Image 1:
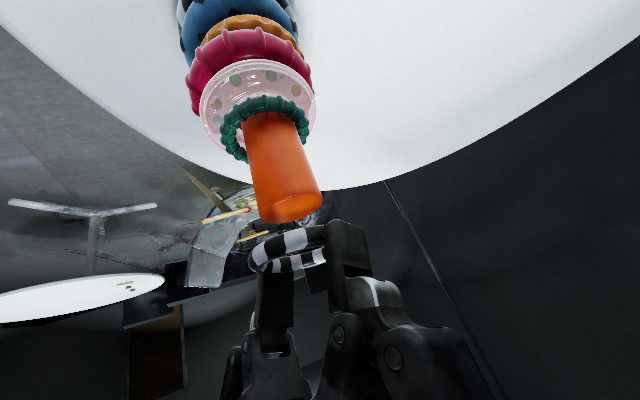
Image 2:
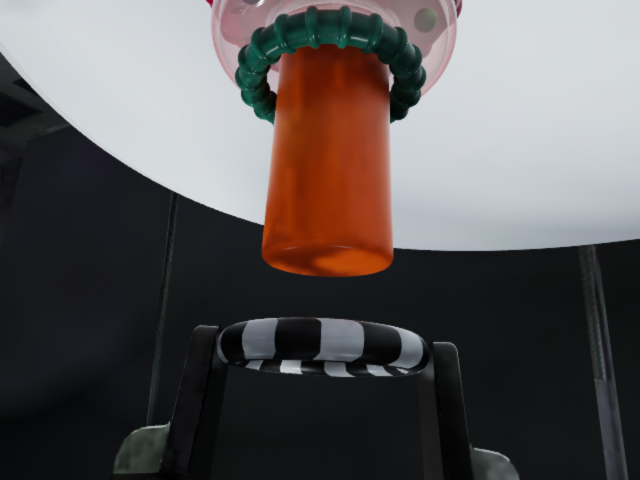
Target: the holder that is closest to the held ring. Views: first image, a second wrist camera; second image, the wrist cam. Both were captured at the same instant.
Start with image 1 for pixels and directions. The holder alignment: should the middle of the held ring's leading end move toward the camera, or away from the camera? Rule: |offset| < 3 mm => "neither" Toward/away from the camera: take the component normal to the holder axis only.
neither

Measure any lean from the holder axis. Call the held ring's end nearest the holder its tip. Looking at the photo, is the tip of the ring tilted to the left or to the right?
To the right.

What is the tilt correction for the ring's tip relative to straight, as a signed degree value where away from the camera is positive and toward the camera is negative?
-2°
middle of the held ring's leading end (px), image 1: (301, 242)
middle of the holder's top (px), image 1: (293, 211)
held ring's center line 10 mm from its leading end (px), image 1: (305, 259)
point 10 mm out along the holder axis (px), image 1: (297, 226)
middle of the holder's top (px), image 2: (326, 266)
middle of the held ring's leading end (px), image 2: (324, 333)
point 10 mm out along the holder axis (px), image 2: (325, 298)
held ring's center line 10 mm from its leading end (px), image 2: (322, 369)
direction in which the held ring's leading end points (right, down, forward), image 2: [0.06, -0.93, 0.35]
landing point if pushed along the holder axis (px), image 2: (326, 266)
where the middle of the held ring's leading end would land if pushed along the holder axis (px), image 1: (292, 211)
